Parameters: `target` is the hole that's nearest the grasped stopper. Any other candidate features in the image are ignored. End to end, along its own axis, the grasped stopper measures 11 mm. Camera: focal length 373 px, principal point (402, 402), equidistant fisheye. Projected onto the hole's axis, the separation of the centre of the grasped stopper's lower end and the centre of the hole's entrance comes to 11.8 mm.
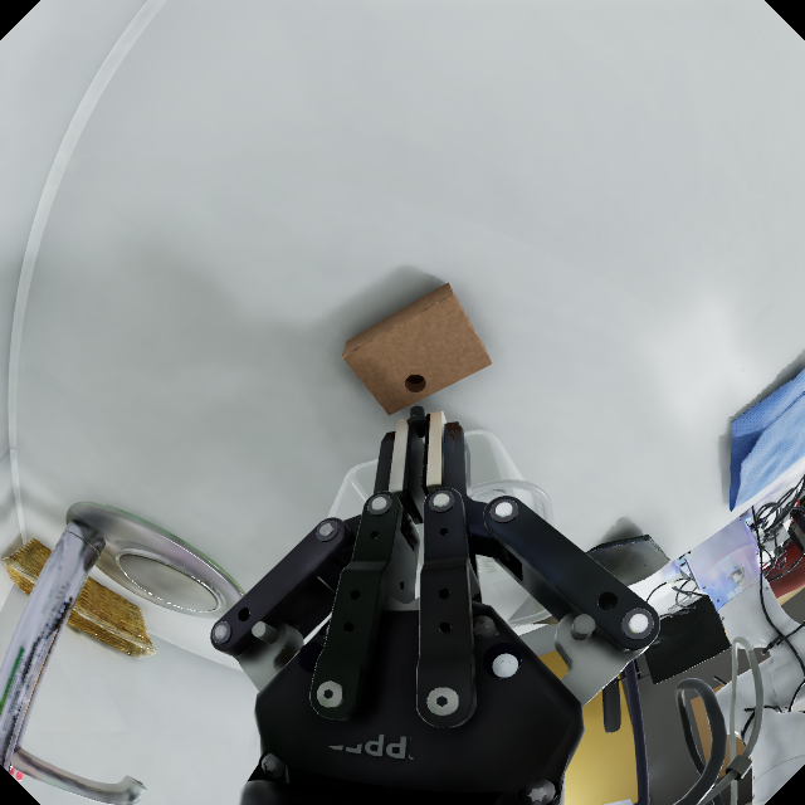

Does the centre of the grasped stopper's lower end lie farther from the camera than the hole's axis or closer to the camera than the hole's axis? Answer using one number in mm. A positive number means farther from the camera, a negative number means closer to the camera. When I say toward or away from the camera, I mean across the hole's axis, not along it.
5
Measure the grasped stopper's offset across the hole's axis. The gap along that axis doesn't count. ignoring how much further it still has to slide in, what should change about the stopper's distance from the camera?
make it closer
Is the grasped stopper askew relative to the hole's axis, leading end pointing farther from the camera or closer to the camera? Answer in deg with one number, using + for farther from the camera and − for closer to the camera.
-8
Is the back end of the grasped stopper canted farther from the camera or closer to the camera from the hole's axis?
Farther
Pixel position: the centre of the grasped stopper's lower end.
(416, 409)
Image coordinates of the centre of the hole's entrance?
(415, 383)
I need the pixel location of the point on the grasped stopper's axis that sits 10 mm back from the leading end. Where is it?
(418, 427)
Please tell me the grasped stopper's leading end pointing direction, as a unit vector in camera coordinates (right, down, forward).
[-0.05, -0.68, 0.74]
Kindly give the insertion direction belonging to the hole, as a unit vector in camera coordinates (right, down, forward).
[-0.01, -0.58, 0.82]
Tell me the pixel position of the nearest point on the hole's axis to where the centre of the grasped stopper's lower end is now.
(416, 399)
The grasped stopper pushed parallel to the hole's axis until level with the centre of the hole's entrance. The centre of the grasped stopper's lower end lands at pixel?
(415, 393)
